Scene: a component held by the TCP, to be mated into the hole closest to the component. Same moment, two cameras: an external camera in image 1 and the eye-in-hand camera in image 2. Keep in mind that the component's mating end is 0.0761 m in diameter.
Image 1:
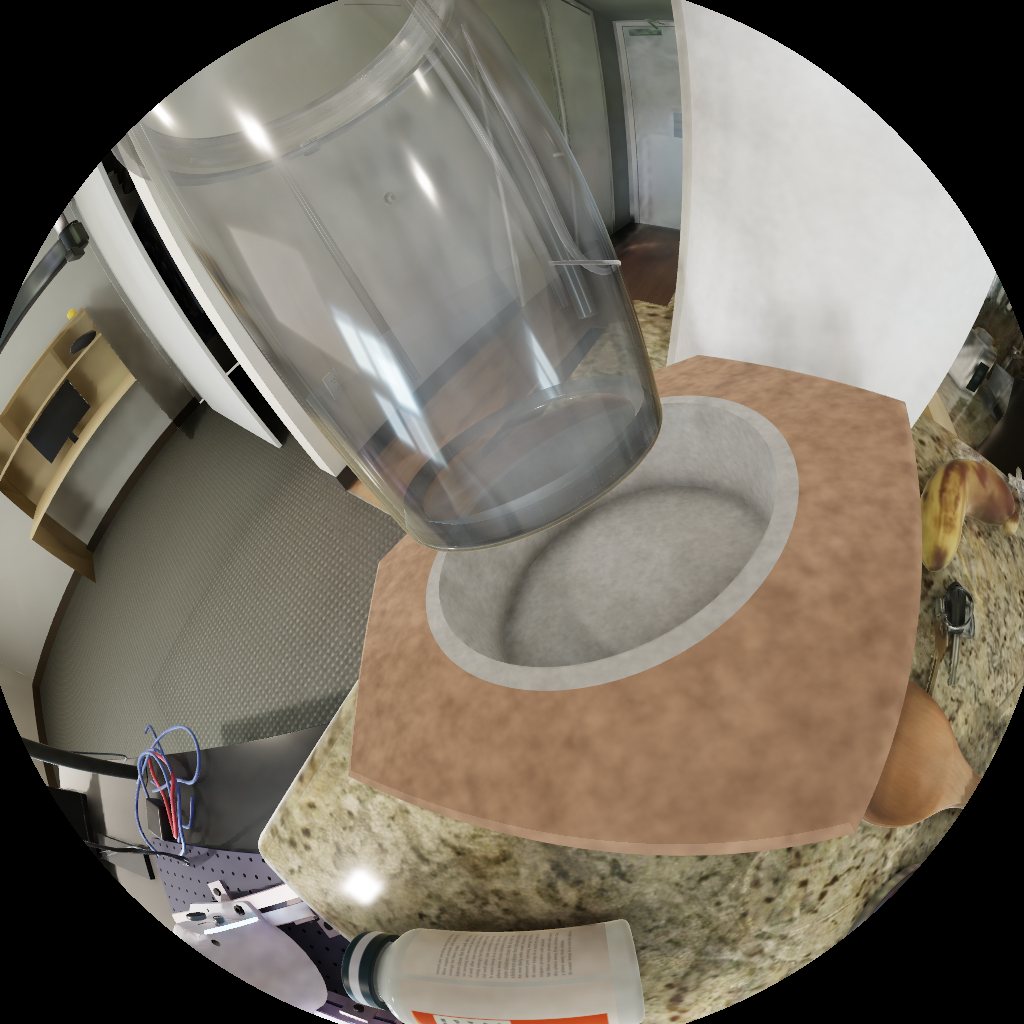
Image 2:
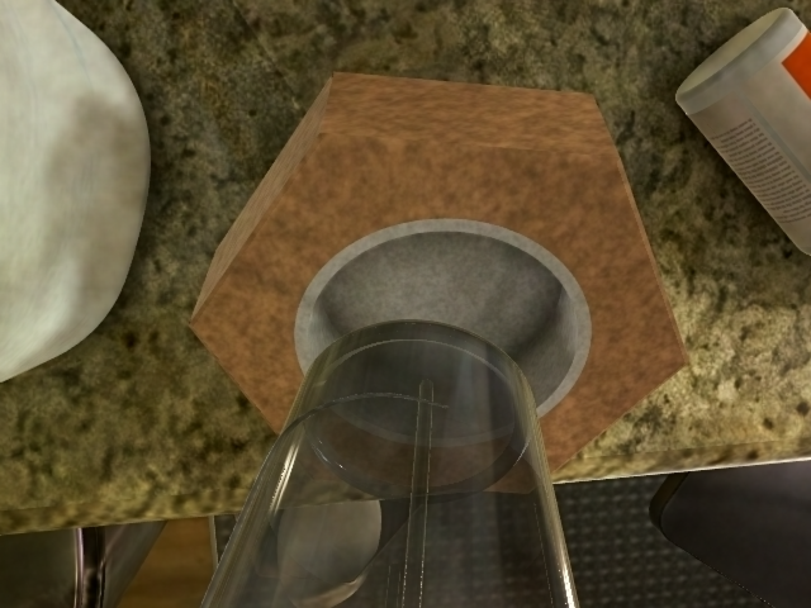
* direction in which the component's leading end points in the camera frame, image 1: [0.45, 0.76, 0.47]
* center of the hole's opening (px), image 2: (442, 345)
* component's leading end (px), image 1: (529, 460)
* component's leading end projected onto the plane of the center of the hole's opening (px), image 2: (416, 395)
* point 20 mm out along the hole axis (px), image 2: (443, 392)

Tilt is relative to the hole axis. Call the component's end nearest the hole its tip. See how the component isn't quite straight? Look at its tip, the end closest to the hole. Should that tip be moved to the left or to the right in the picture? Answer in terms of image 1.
Right

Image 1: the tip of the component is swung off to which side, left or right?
left
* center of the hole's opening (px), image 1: (588, 498)
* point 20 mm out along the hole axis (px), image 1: (544, 422)
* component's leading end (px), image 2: (416, 409)

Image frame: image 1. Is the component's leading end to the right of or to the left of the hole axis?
left

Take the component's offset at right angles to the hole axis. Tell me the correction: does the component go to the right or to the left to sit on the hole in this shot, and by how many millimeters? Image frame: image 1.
To the right, 7 millimeters
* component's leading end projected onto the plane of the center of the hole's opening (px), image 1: (541, 479)
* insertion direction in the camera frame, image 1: [0.51, 0.73, 0.46]

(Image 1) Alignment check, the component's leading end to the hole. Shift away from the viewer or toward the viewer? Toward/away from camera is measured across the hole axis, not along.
toward

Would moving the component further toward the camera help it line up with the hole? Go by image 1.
Yes

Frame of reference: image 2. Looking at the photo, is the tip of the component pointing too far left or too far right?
It's pointing too far right.

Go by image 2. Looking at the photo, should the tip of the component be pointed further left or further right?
It should be pointed further left.
